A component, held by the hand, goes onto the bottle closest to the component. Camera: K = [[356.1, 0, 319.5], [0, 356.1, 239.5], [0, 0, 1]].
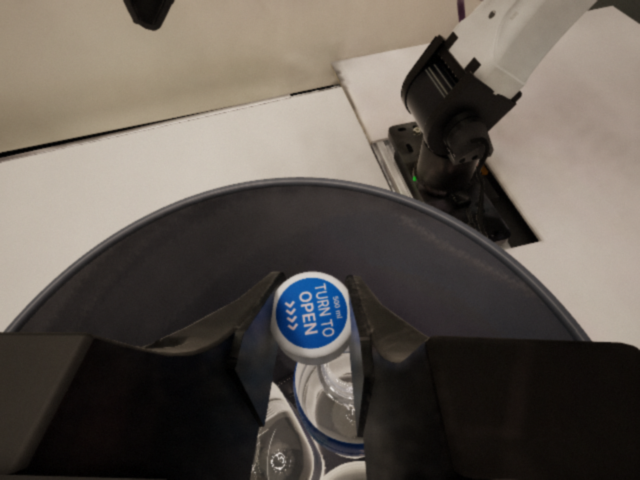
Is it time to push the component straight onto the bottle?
No. Swing the component's top 7° farther from the camera, pivoting on its bottom. Move the component 13.4 mm right and 10.9 mm closer to the camera. Then push it straight on.

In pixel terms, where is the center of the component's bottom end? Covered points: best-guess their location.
[314, 322]

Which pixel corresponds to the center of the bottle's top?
[353, 354]

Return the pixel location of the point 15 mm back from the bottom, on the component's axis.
[311, 312]

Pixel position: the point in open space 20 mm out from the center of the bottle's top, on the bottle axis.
[353, 339]

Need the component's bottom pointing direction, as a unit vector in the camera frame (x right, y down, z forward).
[0.04, 0.43, 0.90]

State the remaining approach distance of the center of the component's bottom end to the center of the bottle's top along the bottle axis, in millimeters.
Can't tell exactly when looking along the axis: roughly 1 to 17 mm. A look from the side would settle it.

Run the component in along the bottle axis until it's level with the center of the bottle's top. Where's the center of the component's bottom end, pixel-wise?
[316, 331]

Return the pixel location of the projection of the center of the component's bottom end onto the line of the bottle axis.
[353, 346]
